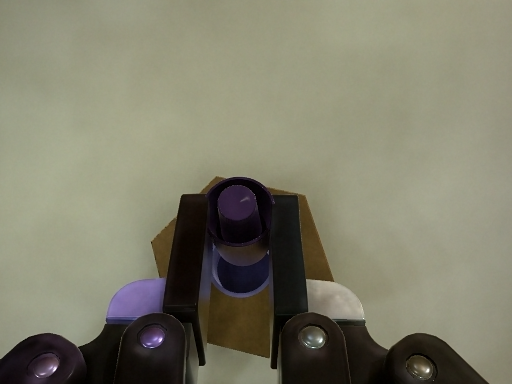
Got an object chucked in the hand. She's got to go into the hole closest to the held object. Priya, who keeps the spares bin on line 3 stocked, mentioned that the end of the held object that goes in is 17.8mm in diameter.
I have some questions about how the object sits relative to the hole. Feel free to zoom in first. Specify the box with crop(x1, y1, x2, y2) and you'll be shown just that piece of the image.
crop(160, 190, 320, 350)
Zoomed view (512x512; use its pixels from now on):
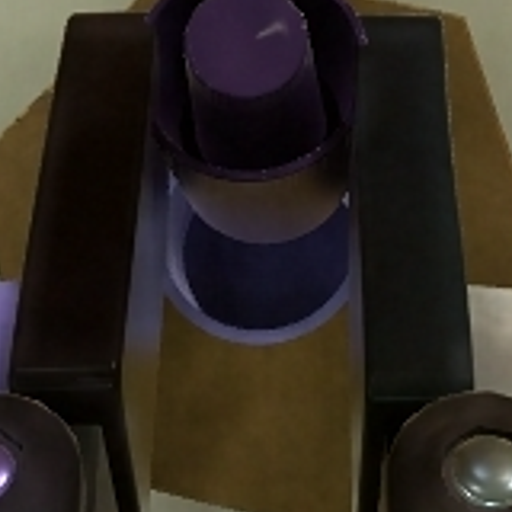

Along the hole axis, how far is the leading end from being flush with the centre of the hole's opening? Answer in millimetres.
Hard to tell from nearly end-on: probably 2 to 19 mm. A side view would help.
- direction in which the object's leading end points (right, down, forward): [0.03, 0.40, 0.92]
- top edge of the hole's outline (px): x=260, y=135

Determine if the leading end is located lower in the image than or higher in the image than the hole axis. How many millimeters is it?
higher, 4.3 mm

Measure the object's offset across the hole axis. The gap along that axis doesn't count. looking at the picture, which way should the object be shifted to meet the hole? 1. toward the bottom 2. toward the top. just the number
1
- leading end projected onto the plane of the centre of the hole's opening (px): x=277, y=187
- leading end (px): x=266, y=159

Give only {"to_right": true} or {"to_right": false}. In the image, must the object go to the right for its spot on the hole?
{"to_right": false}

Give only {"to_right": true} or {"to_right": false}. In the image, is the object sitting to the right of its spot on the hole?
{"to_right": true}
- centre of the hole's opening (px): x=259, y=231
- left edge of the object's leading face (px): x=178, y=160

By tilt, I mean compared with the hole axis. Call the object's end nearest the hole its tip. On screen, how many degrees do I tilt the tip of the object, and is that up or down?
8°, up

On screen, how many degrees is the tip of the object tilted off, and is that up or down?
8°, down
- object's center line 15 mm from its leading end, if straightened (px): x=252, y=125
